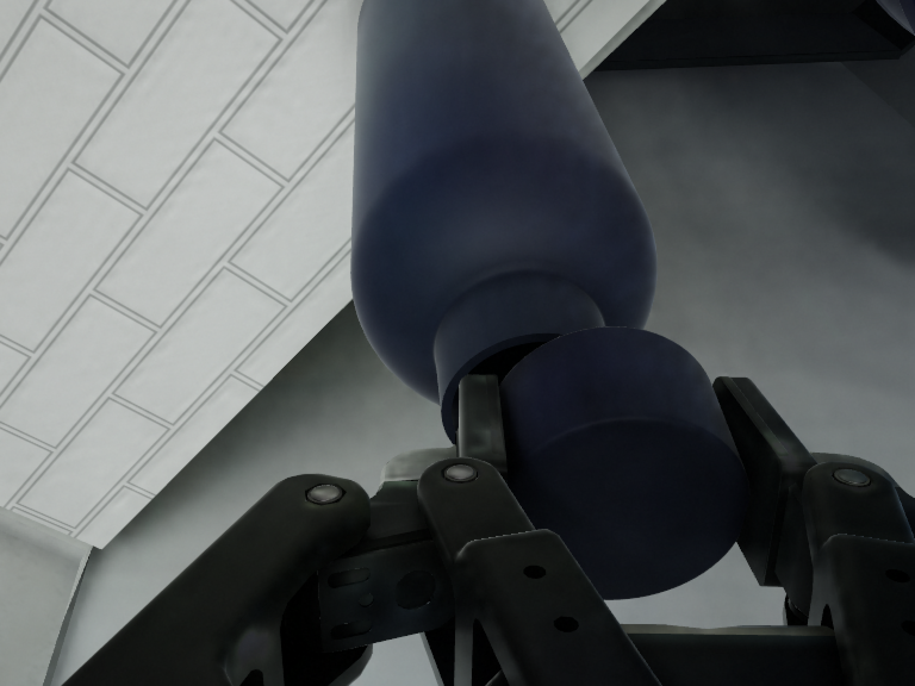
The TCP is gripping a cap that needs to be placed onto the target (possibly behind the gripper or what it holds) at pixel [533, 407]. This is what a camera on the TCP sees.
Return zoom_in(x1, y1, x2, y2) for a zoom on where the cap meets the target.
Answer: zoom_in(220, 100, 780, 660)
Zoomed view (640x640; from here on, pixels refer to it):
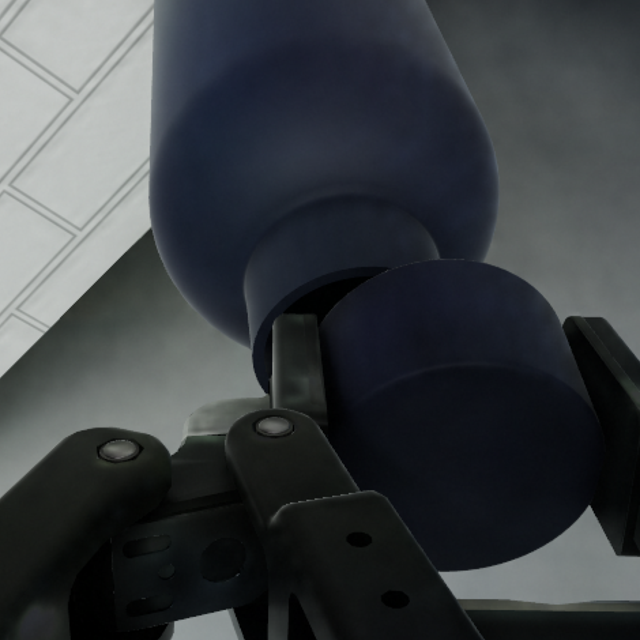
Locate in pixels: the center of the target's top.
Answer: [358, 351]
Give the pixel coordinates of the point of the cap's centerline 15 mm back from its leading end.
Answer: [447, 424]
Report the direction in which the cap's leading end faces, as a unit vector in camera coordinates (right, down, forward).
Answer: [0.00, -0.56, 0.83]
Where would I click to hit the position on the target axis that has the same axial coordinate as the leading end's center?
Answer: [364, 379]
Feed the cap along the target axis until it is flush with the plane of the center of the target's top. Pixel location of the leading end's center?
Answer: [426, 335]
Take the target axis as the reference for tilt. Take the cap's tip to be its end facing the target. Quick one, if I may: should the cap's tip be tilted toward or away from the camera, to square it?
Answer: Toward
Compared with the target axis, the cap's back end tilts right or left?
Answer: Left
